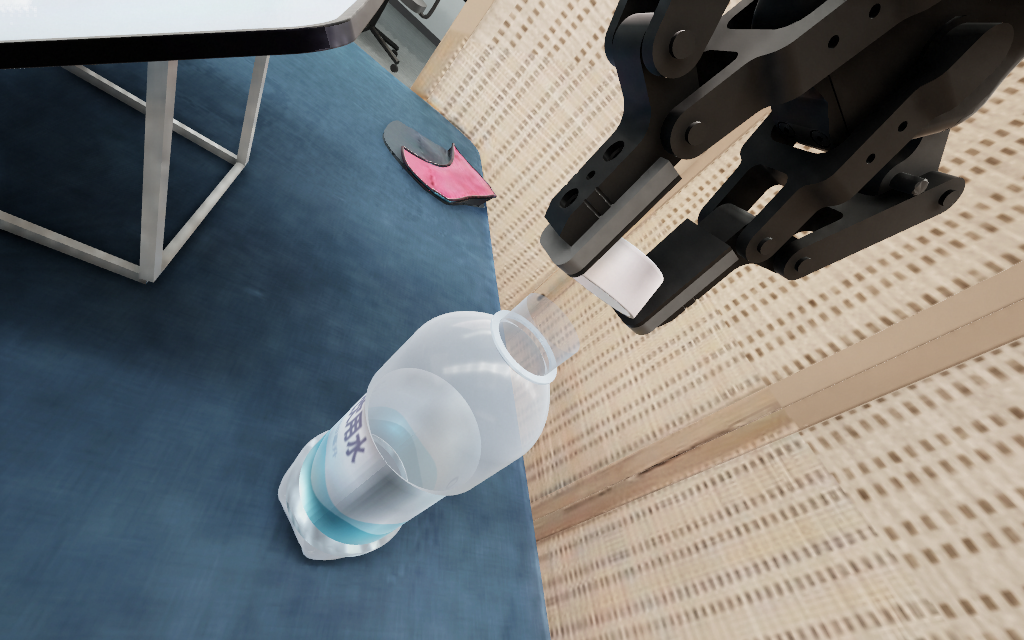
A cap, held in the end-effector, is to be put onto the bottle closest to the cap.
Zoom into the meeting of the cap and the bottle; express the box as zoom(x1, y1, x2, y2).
zoom(470, 250, 690, 470)
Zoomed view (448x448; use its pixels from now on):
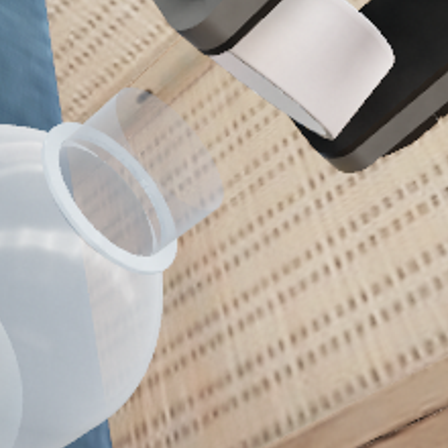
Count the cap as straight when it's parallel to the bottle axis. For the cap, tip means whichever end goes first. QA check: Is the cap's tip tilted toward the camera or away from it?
The tip is tilted 22° toward the camera.
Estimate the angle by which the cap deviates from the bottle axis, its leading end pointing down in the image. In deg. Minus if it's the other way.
13
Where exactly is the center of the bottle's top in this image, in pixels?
[114, 193]
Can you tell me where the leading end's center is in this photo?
[252, 81]
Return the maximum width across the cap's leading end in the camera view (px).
197 px
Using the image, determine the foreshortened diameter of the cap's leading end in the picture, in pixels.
18 px
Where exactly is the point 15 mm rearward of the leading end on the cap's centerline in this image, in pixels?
[313, 2]
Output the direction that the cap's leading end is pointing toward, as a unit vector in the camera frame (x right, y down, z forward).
[-0.60, 0.79, 0.09]
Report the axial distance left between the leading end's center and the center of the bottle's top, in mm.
31.6 mm
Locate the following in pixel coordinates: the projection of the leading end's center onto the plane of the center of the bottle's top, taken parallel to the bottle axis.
[113, 195]
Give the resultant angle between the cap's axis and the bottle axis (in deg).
25°
